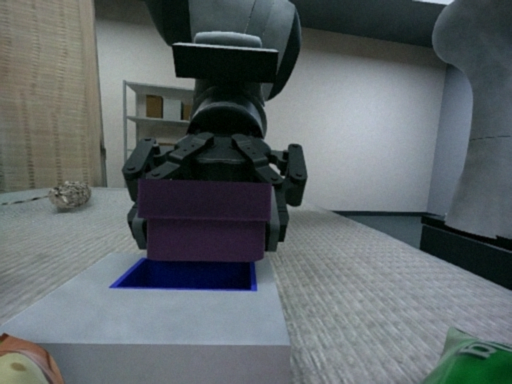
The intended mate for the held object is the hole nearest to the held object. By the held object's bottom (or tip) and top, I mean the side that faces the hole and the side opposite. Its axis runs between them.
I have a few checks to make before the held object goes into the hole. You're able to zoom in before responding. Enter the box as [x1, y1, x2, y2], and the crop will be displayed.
[20, 94, 310, 384]
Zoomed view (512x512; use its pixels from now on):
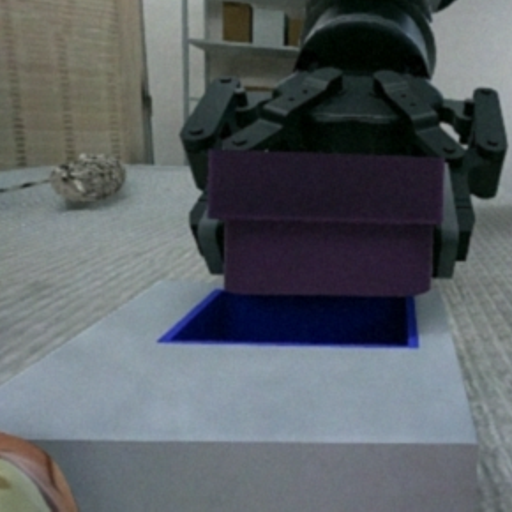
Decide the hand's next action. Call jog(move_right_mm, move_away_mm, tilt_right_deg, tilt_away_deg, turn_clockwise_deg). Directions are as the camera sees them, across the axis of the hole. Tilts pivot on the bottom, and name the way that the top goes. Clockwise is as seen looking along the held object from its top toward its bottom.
jog(-8.3, 2.0, 0, -6, 1)
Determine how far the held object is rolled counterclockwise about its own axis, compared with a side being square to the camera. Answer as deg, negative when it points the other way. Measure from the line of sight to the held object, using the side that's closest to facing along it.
-8
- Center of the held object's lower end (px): [332, 280]
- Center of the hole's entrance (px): [304, 314]
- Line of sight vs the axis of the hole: 64°
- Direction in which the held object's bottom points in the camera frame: [-0.03, 1.00, 0.02]
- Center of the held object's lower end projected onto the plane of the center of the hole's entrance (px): [331, 316]
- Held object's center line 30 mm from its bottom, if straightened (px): [335, 185]
